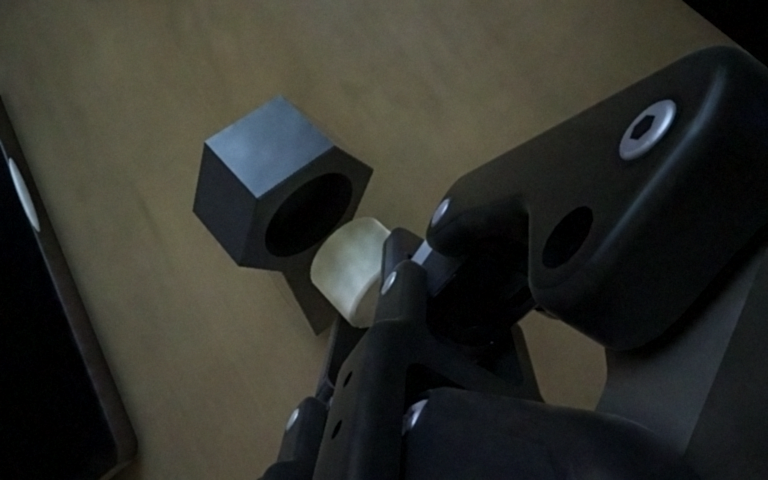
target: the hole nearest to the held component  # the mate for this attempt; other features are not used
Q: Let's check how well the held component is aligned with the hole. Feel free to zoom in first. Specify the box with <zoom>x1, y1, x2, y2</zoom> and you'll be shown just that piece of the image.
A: <zoom>230, 130, 460, 360</zoom>
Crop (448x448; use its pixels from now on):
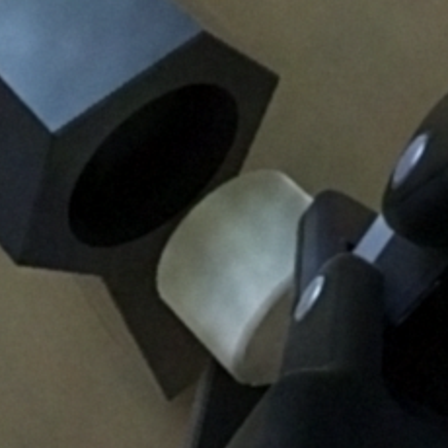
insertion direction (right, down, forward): [-0.66, -0.65, 0.38]
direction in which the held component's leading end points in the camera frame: [-0.64, -0.59, 0.48]
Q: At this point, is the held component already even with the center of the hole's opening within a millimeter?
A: no
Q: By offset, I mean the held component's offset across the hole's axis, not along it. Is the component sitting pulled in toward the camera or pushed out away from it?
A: Pushed out away from the camera, 13.0 mm.
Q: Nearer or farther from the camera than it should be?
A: farther
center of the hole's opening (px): (157, 168)
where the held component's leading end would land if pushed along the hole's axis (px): (187, 198)
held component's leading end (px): (228, 240)
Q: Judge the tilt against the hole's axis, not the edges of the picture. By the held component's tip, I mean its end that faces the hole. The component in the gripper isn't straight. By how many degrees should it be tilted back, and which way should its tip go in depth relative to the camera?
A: 6.6°, tip toward the camera
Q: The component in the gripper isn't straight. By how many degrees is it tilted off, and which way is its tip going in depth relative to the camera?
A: 6.6°, tip away from the camera
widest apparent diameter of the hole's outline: 212 px
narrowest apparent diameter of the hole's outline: 106 px
